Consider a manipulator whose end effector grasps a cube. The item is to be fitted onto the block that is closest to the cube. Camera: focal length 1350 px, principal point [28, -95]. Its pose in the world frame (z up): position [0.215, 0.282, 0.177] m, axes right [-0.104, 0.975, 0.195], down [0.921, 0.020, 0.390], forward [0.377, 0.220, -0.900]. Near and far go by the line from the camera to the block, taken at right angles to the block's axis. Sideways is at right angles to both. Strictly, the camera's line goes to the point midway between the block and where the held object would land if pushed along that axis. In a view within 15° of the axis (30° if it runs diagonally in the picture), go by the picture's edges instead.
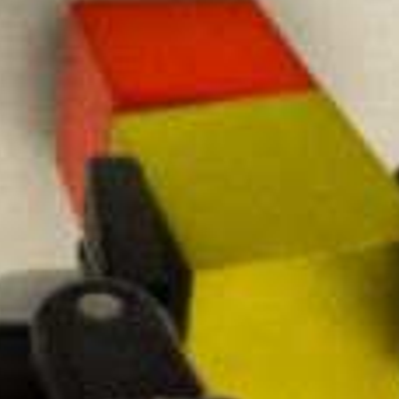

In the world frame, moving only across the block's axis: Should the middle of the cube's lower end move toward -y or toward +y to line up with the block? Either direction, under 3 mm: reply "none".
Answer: none
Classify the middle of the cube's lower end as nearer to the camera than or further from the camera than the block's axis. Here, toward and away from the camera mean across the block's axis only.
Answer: nearer
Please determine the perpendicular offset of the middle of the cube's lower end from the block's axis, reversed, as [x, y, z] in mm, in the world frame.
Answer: [2.0, 1.9, 0.0]
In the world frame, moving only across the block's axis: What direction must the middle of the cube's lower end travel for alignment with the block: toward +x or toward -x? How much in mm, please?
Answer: +x, 2.0 mm
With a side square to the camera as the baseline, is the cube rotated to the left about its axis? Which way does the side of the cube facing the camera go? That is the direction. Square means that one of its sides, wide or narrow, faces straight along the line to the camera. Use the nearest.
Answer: no
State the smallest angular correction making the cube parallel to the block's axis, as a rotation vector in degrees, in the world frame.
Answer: [3, -3, 0]
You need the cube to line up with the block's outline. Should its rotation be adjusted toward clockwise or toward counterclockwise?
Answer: It should be adjusted toward clockwise.
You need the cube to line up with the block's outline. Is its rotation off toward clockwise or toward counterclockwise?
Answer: It's off toward counterclockwise.
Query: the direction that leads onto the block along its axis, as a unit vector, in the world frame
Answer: [0.00, 0.00, -1.00]
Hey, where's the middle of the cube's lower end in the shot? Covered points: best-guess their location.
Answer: [211, 194]
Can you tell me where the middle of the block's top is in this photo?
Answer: [213, 190]
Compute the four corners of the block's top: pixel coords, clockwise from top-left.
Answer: [117, 101], [331, 91], [299, 271], [97, 286]
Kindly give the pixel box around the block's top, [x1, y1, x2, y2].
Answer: [97, 91, 331, 286]
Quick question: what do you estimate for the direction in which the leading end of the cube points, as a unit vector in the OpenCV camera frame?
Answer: [-0.24, -0.43, 0.87]
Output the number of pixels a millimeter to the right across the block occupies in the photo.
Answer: 7.3
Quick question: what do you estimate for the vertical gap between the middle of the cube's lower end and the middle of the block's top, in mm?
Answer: 3.8 mm
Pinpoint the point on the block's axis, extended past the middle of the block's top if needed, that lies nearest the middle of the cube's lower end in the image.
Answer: [221, 207]
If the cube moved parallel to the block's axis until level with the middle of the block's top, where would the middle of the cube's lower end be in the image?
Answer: [202, 178]
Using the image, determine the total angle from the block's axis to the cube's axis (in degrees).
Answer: 4°
